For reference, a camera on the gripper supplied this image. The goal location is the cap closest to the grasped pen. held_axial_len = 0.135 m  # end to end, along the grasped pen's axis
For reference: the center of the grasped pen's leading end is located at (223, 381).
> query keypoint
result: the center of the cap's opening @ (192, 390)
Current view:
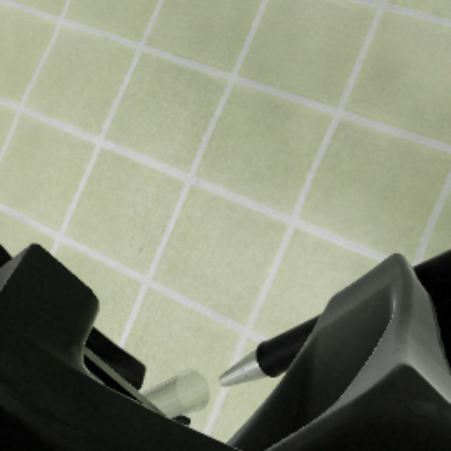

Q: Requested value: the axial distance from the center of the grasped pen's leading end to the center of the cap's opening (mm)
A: 1 mm

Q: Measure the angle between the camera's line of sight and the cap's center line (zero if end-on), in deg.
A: 40°

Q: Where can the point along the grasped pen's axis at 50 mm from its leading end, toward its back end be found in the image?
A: (386, 304)

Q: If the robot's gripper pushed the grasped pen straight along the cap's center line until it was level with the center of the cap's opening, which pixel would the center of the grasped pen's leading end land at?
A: (219, 382)

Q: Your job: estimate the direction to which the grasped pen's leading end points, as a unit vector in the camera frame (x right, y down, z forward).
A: [-0.74, 0.43, 0.52]

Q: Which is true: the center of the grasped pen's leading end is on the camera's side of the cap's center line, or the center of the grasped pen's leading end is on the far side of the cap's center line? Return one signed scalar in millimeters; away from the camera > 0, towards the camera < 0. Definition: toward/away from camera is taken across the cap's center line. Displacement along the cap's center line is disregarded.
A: 8

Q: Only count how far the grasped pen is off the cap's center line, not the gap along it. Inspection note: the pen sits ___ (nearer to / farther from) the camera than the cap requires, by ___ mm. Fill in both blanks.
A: Farther from, 8 mm

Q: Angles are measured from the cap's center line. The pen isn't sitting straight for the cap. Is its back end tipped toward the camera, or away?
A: Away

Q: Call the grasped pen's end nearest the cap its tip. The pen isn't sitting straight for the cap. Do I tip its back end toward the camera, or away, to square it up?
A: Toward
